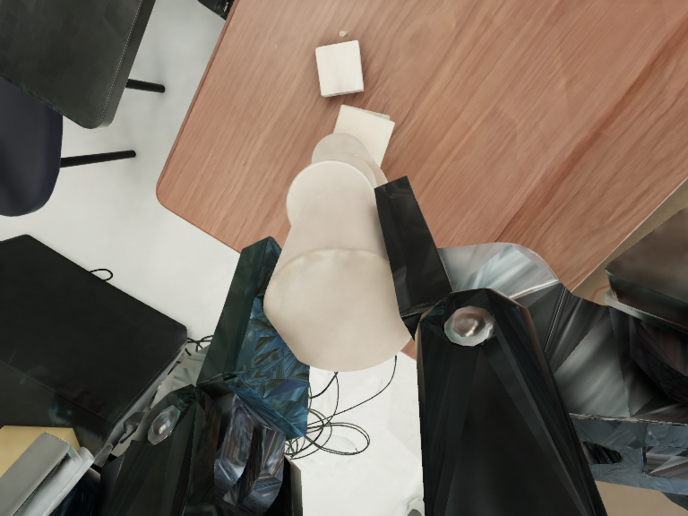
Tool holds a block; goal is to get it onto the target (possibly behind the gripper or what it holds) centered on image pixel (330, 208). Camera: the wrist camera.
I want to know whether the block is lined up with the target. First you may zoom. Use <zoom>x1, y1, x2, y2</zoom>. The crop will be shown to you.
<zoom>230, 100, 460, 330</zoom>
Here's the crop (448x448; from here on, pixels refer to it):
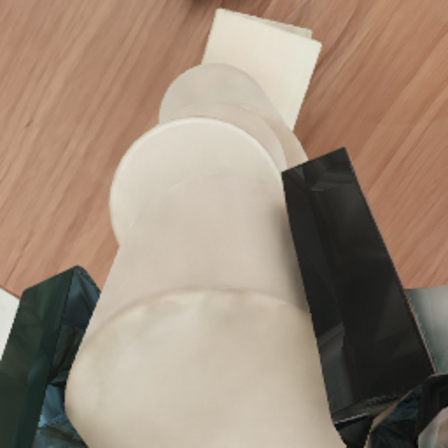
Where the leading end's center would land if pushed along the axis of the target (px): [238, 236]

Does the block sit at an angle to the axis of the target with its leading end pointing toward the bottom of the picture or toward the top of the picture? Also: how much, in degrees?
9° up

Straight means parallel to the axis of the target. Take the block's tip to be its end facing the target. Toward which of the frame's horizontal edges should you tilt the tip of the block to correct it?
Toward the bottom edge
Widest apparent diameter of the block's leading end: 220 px
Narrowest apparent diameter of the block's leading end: 196 px
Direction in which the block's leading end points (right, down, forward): [0.04, -0.49, 0.87]

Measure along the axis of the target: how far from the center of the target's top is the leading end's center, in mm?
Can't tell exactly when looking along the axis: roughly 13 to 26 mm. A look from the side would settle it.
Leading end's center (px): [227, 278]

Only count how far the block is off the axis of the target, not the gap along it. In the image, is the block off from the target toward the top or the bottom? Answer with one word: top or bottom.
bottom

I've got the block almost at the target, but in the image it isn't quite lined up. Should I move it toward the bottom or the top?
top
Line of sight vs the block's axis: 27°
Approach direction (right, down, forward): [0.09, -0.35, 0.93]
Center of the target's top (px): [196, 210]
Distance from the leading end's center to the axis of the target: 7.8 mm
